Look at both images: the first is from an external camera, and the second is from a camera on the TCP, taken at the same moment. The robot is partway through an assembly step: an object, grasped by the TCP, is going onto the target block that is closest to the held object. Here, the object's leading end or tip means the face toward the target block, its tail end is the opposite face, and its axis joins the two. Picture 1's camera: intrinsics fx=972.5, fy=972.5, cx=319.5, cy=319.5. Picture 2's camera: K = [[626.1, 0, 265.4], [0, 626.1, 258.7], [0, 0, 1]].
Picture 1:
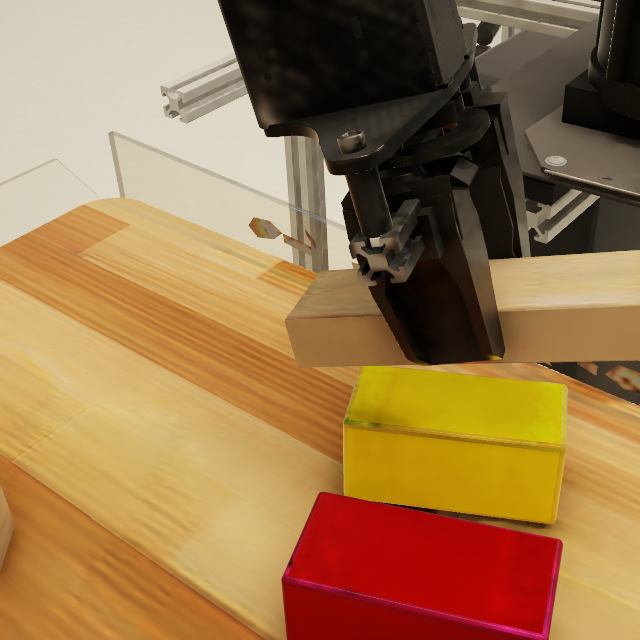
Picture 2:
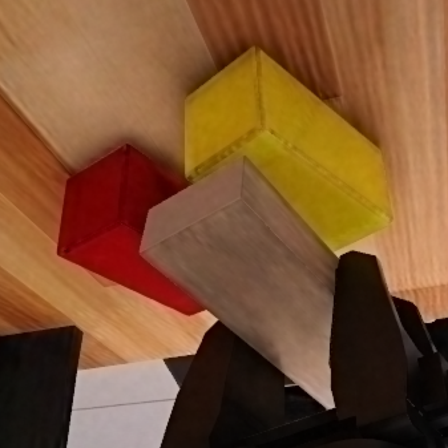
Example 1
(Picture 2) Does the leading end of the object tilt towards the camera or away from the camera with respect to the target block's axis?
away
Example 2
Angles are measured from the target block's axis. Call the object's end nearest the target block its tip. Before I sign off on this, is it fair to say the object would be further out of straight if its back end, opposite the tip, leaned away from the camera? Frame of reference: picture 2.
No
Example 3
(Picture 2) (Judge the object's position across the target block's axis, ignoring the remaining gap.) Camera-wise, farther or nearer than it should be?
Farther
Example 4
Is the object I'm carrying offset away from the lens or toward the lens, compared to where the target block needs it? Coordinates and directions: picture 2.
It's offset away from the lens.
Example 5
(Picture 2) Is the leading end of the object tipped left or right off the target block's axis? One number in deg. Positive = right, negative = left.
3
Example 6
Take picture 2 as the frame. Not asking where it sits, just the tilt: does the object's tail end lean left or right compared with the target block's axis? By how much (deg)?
left, 3°
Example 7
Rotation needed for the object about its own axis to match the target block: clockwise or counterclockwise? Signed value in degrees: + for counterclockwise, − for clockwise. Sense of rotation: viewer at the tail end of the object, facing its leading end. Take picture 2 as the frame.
6
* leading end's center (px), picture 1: (472, 336)
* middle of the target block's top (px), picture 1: (457, 401)
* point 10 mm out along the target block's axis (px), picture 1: (458, 373)
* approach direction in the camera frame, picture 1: [0.05, 0.81, 0.58]
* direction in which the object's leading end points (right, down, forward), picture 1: [0.23, 0.87, 0.44]
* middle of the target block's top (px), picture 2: (296, 204)
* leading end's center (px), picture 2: (303, 290)
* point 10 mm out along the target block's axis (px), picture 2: (299, 234)
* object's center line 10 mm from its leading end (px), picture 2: (304, 320)
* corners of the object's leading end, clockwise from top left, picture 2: (148, 208), (244, 152), (426, 354), (344, 383)
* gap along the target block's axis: 25 mm
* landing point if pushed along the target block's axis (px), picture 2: (297, 212)
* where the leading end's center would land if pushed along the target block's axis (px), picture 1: (468, 408)
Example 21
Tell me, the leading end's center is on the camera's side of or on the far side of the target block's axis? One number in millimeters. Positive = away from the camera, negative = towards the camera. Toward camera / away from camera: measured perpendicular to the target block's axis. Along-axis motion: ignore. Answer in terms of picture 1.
-3
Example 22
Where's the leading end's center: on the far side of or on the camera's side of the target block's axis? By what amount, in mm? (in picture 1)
camera's side, 3 mm
